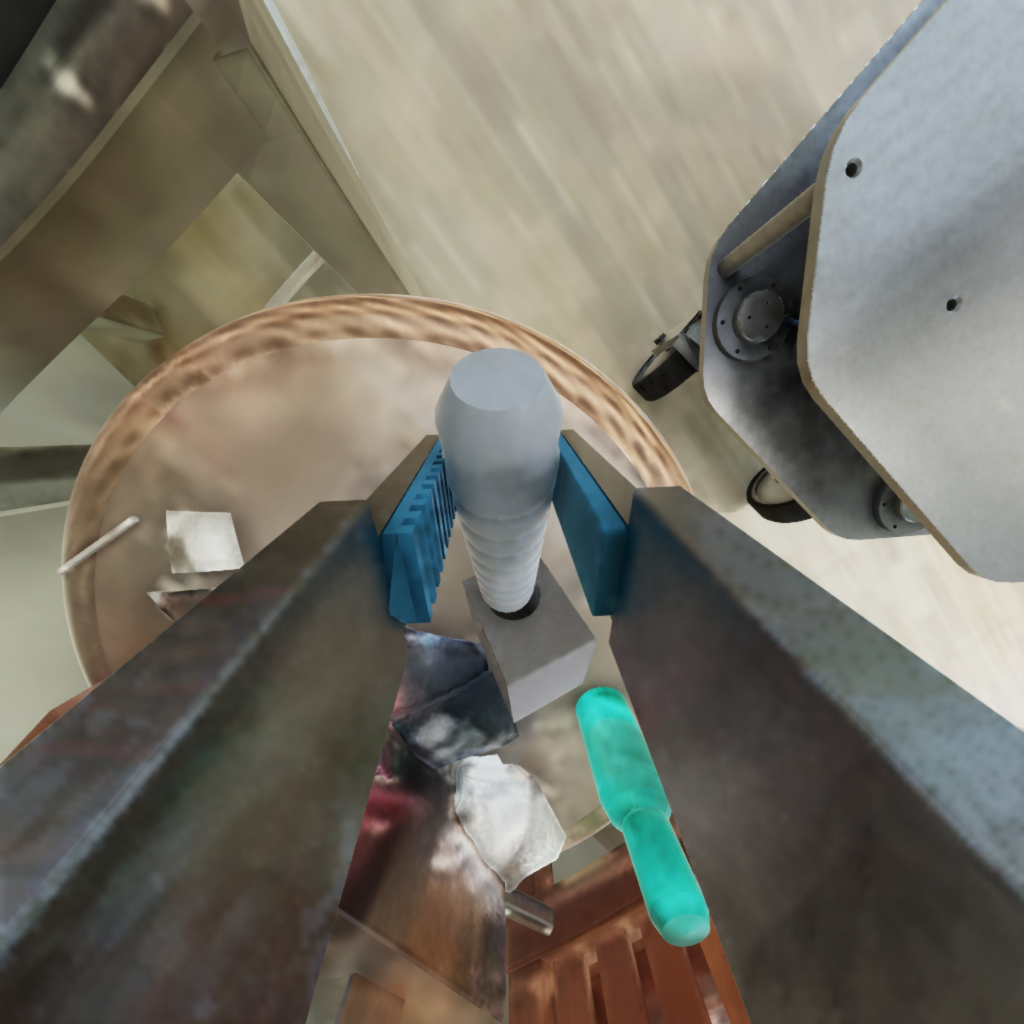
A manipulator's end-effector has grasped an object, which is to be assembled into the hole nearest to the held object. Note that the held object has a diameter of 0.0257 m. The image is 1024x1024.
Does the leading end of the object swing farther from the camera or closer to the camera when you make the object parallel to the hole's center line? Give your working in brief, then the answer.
Leading end at (507, 586)
50 mm back along its center line: (505, 545)
If it were straight, that would be at (499, 515)
The difference has a component of 27.1 px closer to the camera
At about 2.02 px/mm, that's 27.1 / 2.02 = 13.4 mm
Its tail end leans asin(13.4 / 50) = 16° that way, so its leading end points farther from the camera
Final answer: Closer

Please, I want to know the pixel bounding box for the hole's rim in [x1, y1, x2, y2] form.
[486, 572, 540, 619]

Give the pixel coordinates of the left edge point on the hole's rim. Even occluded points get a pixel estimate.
(486, 597)

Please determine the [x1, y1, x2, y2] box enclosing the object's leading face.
[481, 562, 532, 613]

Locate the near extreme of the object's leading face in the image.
(509, 612)

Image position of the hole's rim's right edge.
(540, 591)

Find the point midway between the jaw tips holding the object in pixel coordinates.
(501, 464)

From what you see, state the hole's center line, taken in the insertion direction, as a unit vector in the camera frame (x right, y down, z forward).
[0.05, 0.71, 0.70]

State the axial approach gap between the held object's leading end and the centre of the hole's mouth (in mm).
7.7 mm

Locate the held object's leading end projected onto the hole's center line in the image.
(512, 586)

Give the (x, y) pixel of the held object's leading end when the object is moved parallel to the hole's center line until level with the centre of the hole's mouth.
(508, 594)

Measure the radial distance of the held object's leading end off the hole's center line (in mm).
2.8 mm

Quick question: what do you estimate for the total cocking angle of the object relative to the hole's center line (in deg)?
16 deg
